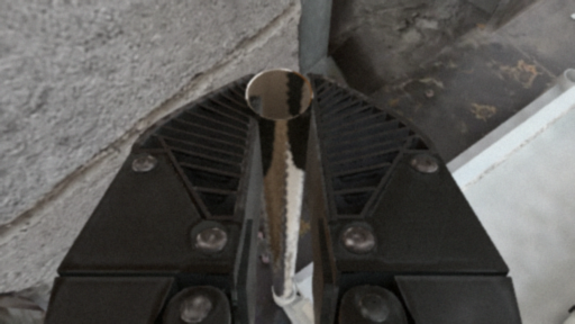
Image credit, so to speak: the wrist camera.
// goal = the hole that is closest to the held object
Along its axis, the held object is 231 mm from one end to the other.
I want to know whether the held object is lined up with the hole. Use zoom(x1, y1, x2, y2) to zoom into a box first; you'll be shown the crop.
zoom(210, 204, 330, 324)
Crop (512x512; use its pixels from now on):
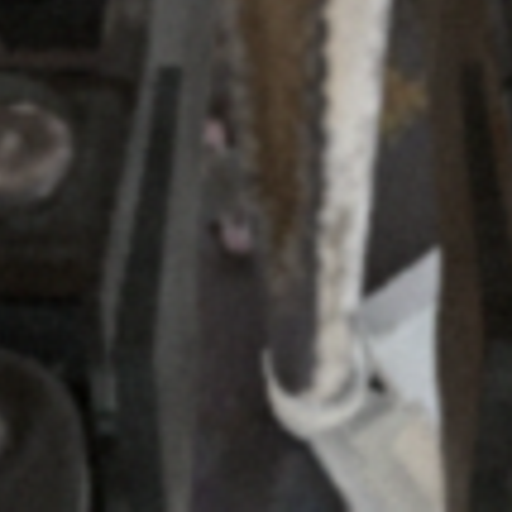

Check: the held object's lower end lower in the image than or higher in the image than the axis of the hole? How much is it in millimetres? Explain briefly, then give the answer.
Bottom at (310, 357), hole at (319, 357)
Gap along the axis ≈ 2.3 mm
Pushed straight in, it lands at (310, 359)
Its miss has a component of 2.1 px toward the bottom of the picture
Scale that way ≈ 5.67 px/mm
Offset = 2.1 / 5.67 = 0.4 mm
Final answer: Lower, 0.4 mm

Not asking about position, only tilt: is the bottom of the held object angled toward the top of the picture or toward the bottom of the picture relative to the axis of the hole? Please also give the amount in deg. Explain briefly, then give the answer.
Bottom at (310, 357)
50 mm back along its center line: (309, 296)
If it were straight, that would be at (312, 315)
The difference has a component of 19.1 px toward the top of the picture
At about 6.66 px/mm, that's 19.1 / 6.66 = 2.9 mm
Its rear end leans asin(2.9 / 50) = 3° that way, so its bottom points toward the bottom of the picture
Final answer: Down, 3°

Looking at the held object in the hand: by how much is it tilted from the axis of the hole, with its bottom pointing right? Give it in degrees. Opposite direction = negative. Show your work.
Bottom at (310, 357)
50 mm back along its center line: (309, 296)
If it were straight, that would be at (312, 315)
The difference has a component of 2.5 px left
At about 6.44 px/mm, that's 2.5 / 6.44 = 0.4 mm
Its rear end leans asin(0.4 / 50) = 0° that way
Final answer: 0

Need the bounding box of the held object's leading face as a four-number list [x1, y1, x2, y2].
[268, 314, 352, 402]

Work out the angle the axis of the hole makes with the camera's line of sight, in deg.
7°

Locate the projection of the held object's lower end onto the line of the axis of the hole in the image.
(319, 355)

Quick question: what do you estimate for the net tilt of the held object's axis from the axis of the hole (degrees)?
3°

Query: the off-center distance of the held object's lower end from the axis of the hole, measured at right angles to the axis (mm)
1.7 mm
